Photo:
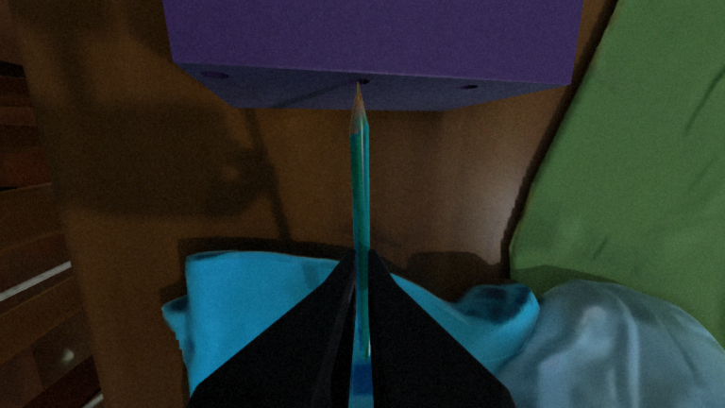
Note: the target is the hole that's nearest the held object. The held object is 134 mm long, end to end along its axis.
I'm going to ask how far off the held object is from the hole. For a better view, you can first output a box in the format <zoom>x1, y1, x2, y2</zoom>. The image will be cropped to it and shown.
<zoom>300, 50, 420, 170</zoom>
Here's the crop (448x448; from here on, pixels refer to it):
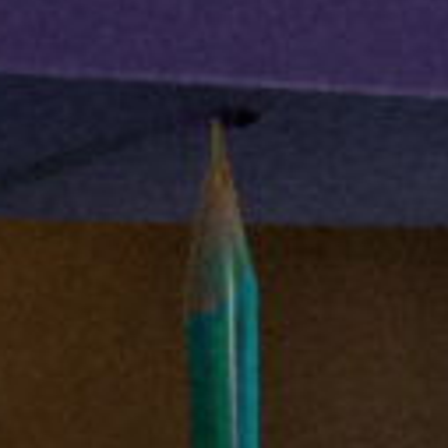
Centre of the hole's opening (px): (219, 119)
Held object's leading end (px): (215, 118)
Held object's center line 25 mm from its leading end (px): (222, 409)
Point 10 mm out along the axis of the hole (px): (222, 239)
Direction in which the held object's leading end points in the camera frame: [-0.02, -0.89, -0.46]
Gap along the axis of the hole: 0.9 mm
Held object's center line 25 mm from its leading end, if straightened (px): (222, 422)
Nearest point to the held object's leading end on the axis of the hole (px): (219, 130)
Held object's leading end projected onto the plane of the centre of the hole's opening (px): (215, 106)
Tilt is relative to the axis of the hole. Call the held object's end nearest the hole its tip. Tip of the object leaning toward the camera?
Yes
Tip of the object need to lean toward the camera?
No
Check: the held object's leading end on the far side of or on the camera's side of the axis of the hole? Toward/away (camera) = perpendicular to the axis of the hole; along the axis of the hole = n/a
Camera's side
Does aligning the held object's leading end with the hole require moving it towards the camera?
No
